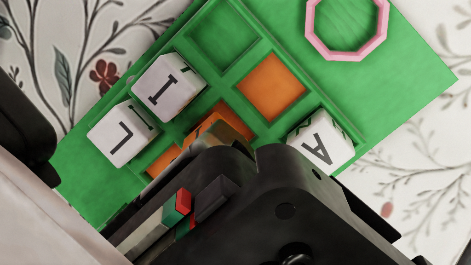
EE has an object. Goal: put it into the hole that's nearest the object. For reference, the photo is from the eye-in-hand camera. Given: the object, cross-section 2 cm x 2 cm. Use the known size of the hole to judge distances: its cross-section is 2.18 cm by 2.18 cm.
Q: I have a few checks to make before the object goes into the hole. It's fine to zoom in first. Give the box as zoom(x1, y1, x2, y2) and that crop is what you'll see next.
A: zoom(150, 10, 310, 170)
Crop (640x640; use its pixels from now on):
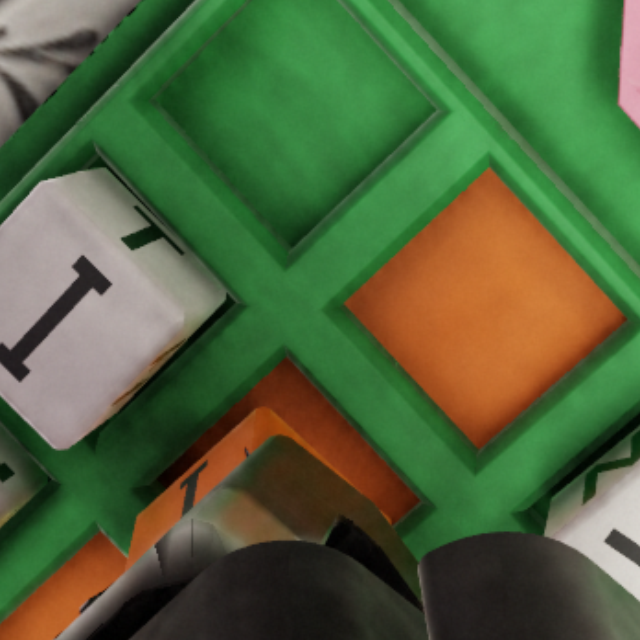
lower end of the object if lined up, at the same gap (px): (273, 508)
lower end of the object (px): (264, 519)
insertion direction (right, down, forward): [0.16, -0.24, 0.96]
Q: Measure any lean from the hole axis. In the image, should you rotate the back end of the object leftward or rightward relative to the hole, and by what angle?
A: Leftward, 8°
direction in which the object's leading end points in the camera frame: [0.01, -0.46, 0.89]
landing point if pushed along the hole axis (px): (272, 509)
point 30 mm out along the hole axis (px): (219, 579)
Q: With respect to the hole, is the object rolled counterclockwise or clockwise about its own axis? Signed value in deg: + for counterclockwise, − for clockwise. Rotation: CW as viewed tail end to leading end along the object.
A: 0
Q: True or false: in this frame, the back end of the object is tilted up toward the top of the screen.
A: False
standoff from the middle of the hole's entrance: 4 mm
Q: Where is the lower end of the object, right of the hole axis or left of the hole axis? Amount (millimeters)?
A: 1 mm left
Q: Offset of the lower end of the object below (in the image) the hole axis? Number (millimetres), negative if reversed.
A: 1
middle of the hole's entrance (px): (280, 498)
